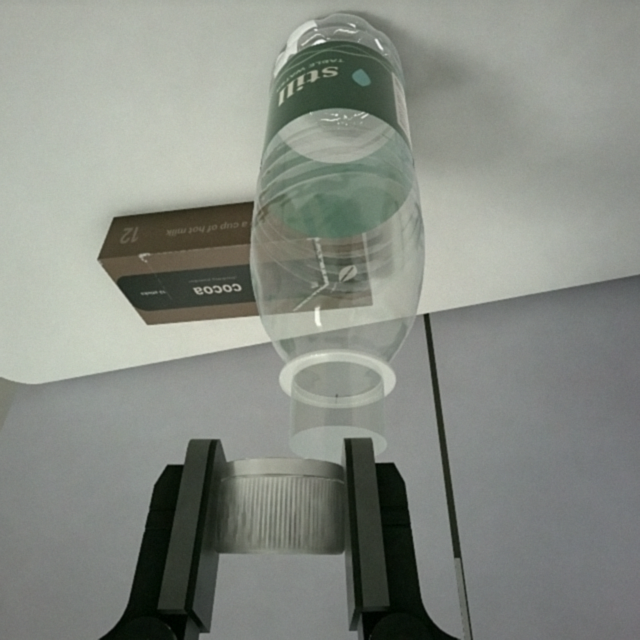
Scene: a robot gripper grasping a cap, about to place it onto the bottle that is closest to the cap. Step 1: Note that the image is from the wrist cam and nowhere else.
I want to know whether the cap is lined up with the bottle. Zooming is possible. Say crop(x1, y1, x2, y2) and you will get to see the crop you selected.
crop(180, 330, 490, 640)
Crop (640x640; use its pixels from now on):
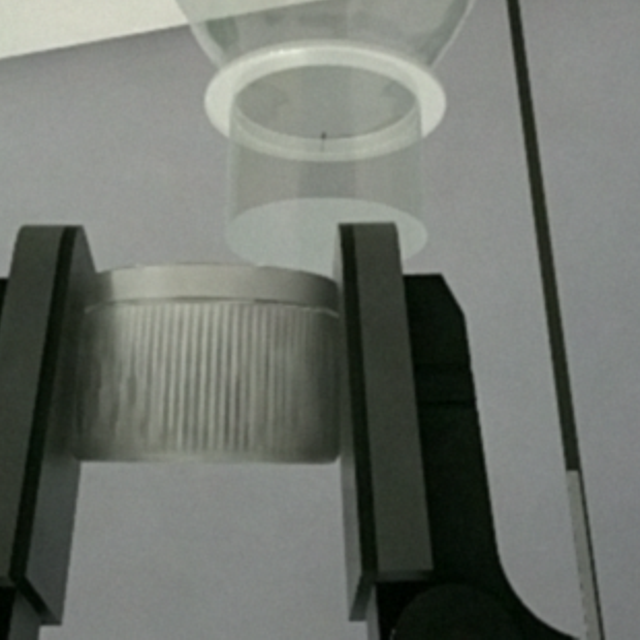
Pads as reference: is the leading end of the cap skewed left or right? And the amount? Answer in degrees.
Right, 1°
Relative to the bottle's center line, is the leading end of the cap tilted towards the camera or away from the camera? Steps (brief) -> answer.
Leading end at (213, 283)
10 mm back along its center line: (210, 372)
If it were straight, that would be at (209, 369)
The difference has a component of 4.2 px away from the camera
At about 2.4 px/mm, that's 4.2 / 2.4 = 1.8 mm
Its tail end leans asin(1.8 / 10) = 10° that way, so its leading end points towards the camera
Answer: Towards
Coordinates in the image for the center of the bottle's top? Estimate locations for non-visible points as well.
(325, 239)
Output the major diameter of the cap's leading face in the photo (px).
250 px
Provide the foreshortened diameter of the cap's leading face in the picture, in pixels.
41 px
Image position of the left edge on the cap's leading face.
(88, 281)
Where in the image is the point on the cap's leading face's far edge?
(218, 302)
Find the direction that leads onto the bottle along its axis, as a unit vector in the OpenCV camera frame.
[0.01, -0.82, 0.58]
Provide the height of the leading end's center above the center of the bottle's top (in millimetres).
6.3 mm
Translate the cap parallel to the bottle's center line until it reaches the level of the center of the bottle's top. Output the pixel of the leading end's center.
(216, 233)
